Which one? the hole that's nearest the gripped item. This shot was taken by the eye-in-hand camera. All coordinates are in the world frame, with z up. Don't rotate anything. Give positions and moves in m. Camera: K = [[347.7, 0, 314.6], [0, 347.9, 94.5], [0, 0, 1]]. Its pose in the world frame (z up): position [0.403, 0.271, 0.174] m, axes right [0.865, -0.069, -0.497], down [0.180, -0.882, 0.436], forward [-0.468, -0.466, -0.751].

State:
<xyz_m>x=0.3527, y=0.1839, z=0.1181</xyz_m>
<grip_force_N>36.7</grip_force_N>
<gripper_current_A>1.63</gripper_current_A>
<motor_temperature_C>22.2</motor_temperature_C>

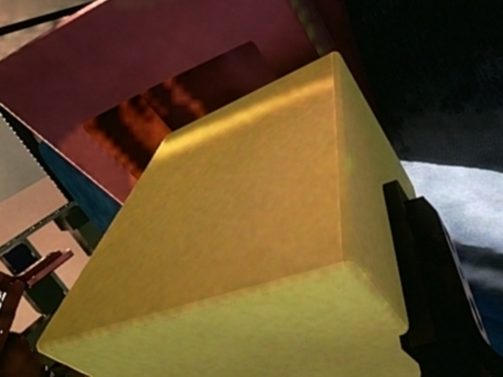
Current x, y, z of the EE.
x=0.3527, y=0.1839, z=0.1181
